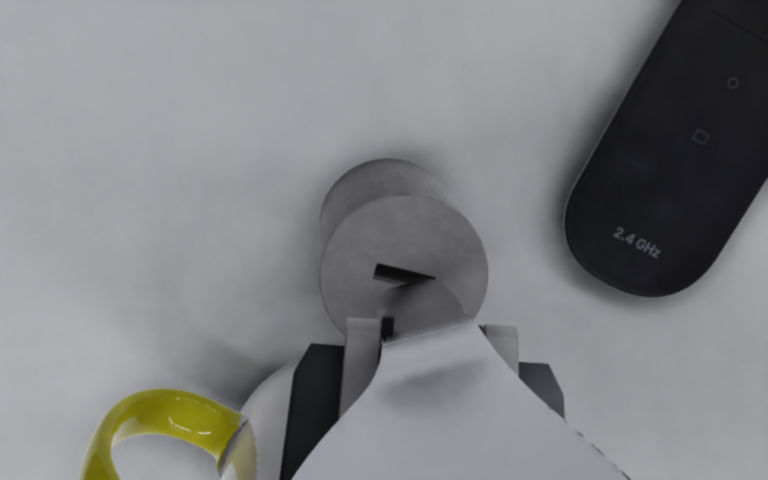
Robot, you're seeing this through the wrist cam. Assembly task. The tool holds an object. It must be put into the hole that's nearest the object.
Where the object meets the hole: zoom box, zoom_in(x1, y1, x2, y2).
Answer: zoom_in(330, 200, 540, 410)
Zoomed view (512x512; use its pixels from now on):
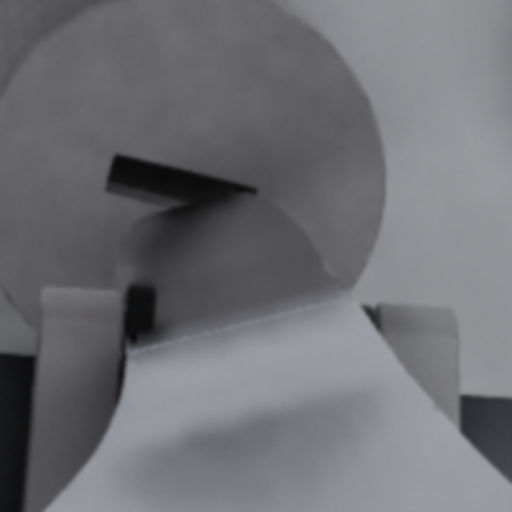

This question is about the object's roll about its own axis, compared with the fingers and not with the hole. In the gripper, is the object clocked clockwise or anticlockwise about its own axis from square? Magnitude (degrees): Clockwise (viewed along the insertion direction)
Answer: anticlockwise, 18.5°

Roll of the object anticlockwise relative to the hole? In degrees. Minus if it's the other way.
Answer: 29.2

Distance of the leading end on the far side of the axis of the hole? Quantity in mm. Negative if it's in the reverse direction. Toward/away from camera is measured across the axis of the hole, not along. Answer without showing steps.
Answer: 3.0

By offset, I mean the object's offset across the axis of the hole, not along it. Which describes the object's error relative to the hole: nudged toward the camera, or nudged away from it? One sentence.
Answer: It's nudged away from the camera.

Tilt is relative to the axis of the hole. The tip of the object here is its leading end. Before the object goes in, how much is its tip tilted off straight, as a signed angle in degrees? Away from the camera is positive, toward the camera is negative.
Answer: +14.0°

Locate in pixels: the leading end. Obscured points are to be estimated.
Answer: x=192, y=219

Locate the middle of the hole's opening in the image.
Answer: x=181, y=190

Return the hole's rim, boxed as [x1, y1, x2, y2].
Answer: [103, 152, 258, 227]

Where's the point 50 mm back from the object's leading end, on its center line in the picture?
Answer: x=204, y=260

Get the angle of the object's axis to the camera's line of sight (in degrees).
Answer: 3.9°

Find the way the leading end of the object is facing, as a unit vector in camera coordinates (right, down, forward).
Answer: [0.01, -0.01, 1.00]

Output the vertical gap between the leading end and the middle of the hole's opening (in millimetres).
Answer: 1.3 mm

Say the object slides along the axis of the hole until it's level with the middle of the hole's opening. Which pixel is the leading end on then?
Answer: x=191, y=216
